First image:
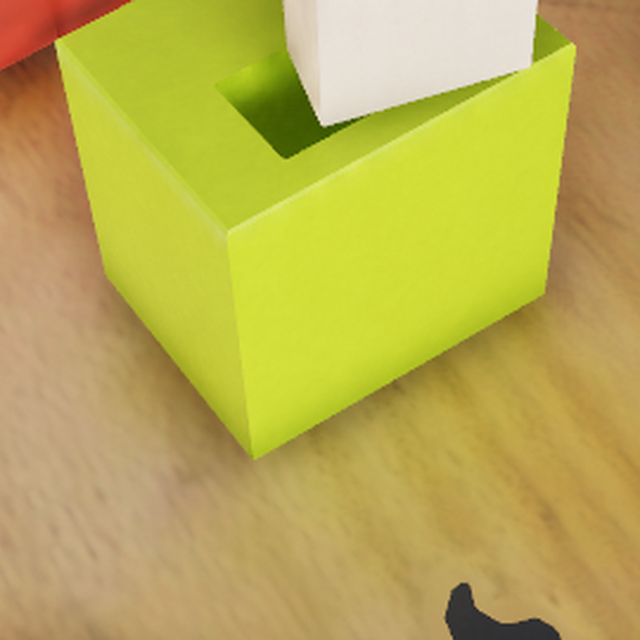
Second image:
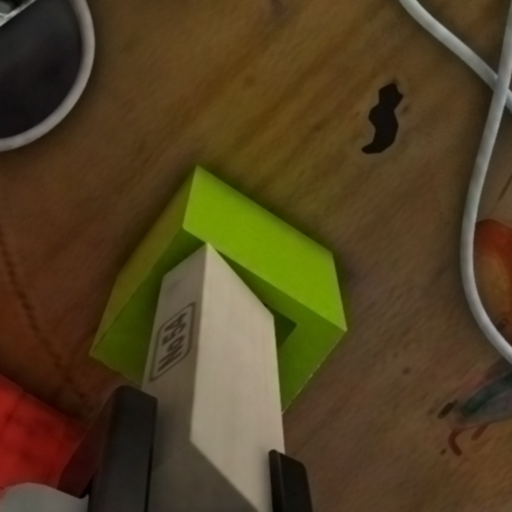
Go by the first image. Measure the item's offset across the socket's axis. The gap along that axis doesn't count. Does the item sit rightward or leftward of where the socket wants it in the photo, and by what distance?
Rightward, 7.2 mm
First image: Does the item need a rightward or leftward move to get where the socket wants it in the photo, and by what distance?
Leftward, 7.2 mm
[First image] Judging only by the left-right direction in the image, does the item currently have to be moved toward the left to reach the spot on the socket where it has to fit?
Yes
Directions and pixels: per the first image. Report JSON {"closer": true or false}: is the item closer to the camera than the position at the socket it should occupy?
{"closer": false}
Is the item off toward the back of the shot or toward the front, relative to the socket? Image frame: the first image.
Toward the back
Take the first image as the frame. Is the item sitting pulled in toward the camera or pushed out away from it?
Pushed out away from the camera, 1.1 mm.
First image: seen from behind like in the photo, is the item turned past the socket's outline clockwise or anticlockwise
clockwise
